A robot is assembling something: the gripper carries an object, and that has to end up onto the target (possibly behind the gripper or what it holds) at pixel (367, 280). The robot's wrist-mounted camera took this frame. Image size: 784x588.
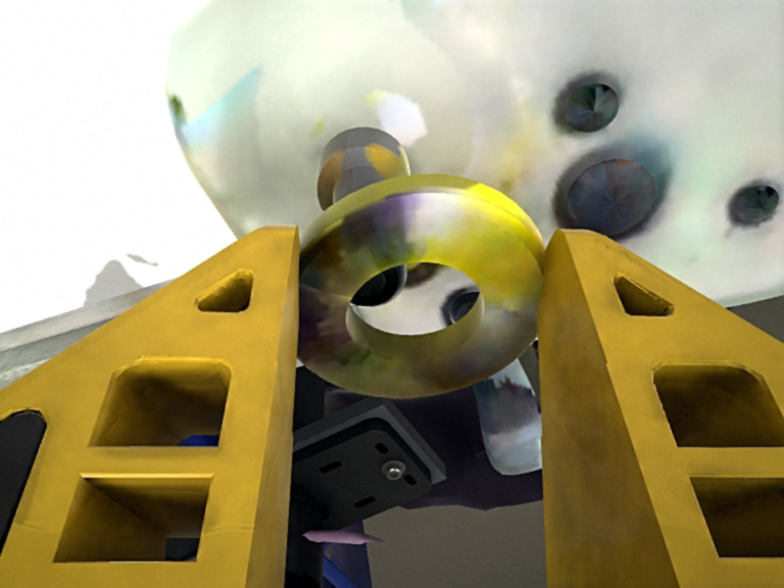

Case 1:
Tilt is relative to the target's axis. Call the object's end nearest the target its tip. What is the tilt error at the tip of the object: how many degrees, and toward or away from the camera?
5° toward the camera

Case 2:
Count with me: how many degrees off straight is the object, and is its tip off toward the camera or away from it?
5 degrees, toward the camera.

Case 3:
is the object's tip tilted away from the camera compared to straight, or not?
no

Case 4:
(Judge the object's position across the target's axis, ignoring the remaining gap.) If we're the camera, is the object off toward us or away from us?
toward us

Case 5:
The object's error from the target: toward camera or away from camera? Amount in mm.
Toward camera, 2 mm.

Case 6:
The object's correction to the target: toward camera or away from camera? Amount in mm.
Away from camera, 2 mm.

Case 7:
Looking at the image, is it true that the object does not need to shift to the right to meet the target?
Yes

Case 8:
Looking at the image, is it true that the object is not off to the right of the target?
No
